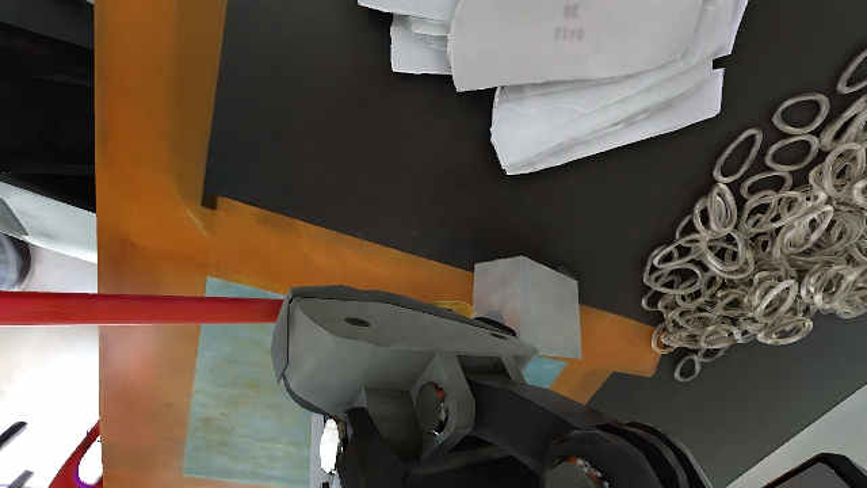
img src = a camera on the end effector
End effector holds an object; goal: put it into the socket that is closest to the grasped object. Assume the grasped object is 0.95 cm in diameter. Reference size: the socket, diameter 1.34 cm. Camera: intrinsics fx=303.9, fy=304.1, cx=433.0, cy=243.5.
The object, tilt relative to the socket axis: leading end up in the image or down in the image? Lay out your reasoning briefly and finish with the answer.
Leading end at (476, 312)
50 mm back along its center line: (384, 311)
If it were straight, that would be at (385, 291)
The difference has a component of 19.2 px down in the image
At about 2.89 px/mm, that's 19.2 / 2.89 = 6.6 mm
Its tail end leans asin(6.6 / 50) = 8° that way, so its leading end points up in the image
Answer: Up
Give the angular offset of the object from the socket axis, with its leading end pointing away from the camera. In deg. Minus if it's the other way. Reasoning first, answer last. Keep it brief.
Leading end at (476, 312)
50 mm back along its center line: (384, 311)
If it were straight, that would be at (385, 291)
The difference has a component of 2.0 px toward the camera
At about 1.51 px/mm, that's 2.0 / 1.51 = 1.3 mm
Its tail end leans asin(1.3 / 50) = 1° that way, so its leading end points away from the camera
Answer: +1
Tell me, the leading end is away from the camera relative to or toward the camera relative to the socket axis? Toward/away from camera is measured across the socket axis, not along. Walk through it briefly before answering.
Leading end at (476, 312), socket at (493, 324)
Gap along the axis ≈ 8.2 mm
Pushed straight in, it lands at (487, 314)
Its miss has a component of 6.7 px away from the camera
Scale that way ≈ 1.71 px/mm
Offset = 6.7 / 1.71 = 3.9 mm
Answer: Away
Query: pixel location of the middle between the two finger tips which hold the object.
(362, 305)
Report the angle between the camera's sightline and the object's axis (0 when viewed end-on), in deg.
40°
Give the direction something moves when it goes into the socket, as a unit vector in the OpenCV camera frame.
[0.74, 0.28, 0.61]
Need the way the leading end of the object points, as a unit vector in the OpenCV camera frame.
[0.74, 0.15, 0.65]
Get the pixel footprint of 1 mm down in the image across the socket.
2.2
